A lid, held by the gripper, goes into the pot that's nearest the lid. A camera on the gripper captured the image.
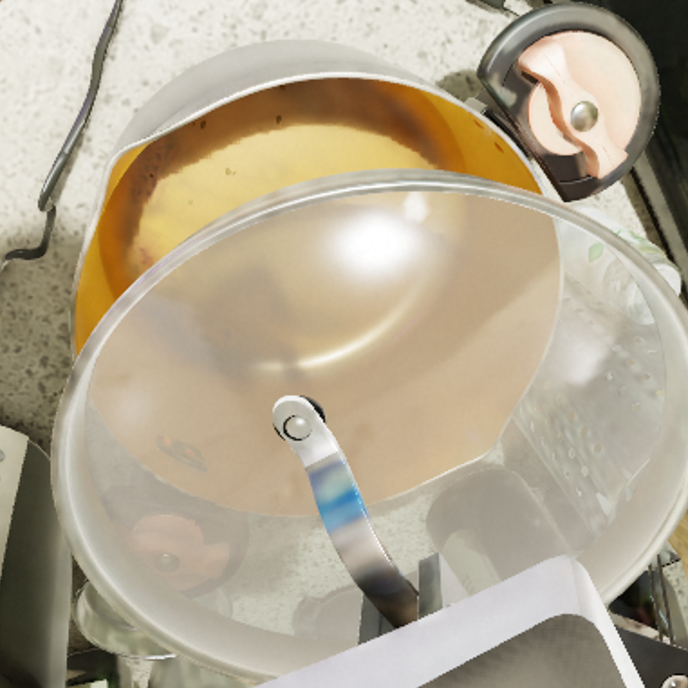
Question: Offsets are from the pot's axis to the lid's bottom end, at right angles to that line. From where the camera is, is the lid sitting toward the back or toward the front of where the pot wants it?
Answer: back
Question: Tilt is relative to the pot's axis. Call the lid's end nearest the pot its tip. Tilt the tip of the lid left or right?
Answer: Left
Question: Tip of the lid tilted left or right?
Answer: Right
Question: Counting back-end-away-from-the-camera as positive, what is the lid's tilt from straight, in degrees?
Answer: -3 degrees
